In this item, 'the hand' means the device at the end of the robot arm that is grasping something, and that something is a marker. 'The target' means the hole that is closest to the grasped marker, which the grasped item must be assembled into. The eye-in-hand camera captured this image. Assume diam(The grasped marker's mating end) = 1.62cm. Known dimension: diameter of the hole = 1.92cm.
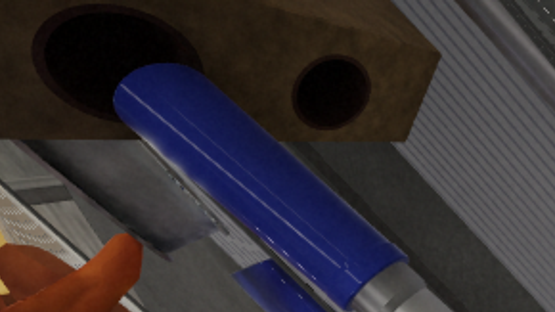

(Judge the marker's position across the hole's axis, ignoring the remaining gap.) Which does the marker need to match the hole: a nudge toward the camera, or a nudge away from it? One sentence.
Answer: It needs a nudge toward the camera.
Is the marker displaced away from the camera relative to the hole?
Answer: Yes
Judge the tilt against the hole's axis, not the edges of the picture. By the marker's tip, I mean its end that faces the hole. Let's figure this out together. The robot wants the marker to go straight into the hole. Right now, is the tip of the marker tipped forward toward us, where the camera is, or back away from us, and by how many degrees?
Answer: Forward toward us, 9 degrees.
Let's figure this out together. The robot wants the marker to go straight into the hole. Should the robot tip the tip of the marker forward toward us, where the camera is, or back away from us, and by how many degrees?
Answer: Back away from us, 9 degrees.
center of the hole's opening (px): [129, 70]
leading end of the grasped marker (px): [165, 98]
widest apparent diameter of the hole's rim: 155 px
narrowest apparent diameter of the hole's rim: 101 px
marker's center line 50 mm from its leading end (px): [389, 294]
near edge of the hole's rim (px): [73, 17]
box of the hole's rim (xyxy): [44, 12, 196, 118]
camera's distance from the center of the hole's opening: 11.8 cm
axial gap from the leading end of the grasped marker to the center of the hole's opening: 4.7 mm
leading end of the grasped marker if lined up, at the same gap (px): [151, 90]
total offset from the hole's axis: 2.2 mm
